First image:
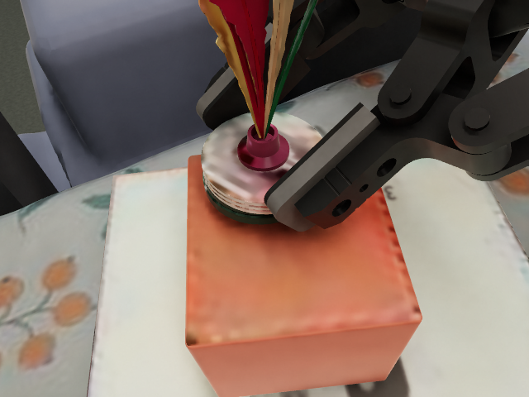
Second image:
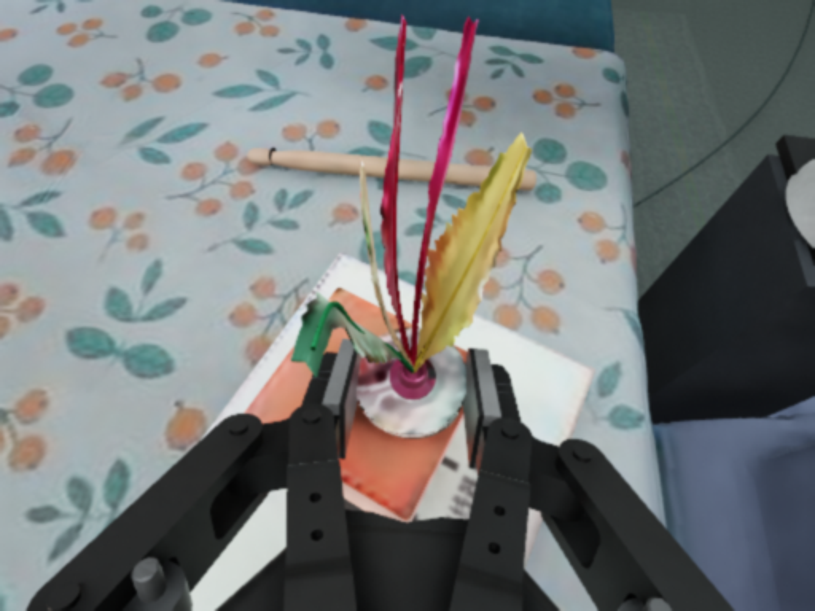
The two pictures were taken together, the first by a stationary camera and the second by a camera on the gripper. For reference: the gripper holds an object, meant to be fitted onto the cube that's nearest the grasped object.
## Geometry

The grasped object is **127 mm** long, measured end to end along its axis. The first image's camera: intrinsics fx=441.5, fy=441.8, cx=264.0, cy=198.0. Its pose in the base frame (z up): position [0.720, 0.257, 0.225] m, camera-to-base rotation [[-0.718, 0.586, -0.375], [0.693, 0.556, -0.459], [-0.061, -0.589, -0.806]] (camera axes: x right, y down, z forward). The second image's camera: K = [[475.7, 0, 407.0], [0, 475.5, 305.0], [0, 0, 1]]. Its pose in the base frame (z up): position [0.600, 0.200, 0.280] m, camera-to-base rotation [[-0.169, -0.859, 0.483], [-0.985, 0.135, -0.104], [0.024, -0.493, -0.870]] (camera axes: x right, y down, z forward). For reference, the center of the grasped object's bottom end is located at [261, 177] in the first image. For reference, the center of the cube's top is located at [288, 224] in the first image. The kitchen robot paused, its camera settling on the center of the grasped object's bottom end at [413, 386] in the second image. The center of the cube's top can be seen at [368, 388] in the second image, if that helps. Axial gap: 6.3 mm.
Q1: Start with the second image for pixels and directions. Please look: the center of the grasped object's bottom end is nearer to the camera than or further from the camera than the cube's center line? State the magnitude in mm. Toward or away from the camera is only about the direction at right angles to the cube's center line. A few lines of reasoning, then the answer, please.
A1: The second image: lower end at [413, 386], cube at [368, 388]
The first image: lower end at [261, 177], cube at [288, 224]
Let g be the gap along the axis, d the offset away from the second image's camera, and s the offset to the right in the second image
s ≈ 17.2 mm
In the second image it looks -2.0 mm out along the axis: 0.34 g + 0.93 d - 0.13 s = -2.0
In the first image it looks 16.1 mm out along the axis: 0.54 g - 0.5 d + 0.67 s = 16.1
Solving: g = 6.5 mm, d = -2.1 mm
So: 2.1 mm nearer
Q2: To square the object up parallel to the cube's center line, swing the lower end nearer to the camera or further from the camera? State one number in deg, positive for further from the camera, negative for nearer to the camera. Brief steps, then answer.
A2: If it were straight, the object would be seen about 20° from end-on
It's seen about 18° from end-on
Its upper end leans 20 - 18 = 2° nearer to the camera, so its lower end points further from the camera
So: -2
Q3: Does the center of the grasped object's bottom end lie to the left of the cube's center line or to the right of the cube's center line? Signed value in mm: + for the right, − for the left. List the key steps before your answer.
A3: Lower end at [413, 386], cube at [368, 388]
Gap along the axis ≈ 6.3 mm
Pushed straight on, it lands at [412, 392]
Its miss has a component of 44.2 px to the right
Scale that way ≈ 2.57 px/mm
Offset = 44.2 / 2.57 = 17.2 mm
So: 17.2
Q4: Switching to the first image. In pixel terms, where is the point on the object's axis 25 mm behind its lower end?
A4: [259, 122]
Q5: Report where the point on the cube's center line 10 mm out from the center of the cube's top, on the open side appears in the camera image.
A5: [288, 207]
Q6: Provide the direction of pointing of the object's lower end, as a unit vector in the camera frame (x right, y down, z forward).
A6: [0.03, 0.61, 0.79]
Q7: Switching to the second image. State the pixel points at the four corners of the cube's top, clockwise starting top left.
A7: [337, 284], [489, 360], [408, 521], [237, 418]
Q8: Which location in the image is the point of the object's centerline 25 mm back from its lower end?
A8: [416, 363]
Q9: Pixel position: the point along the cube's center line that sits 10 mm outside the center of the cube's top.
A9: [367, 379]
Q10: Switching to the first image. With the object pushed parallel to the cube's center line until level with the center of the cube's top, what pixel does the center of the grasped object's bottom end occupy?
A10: [263, 189]
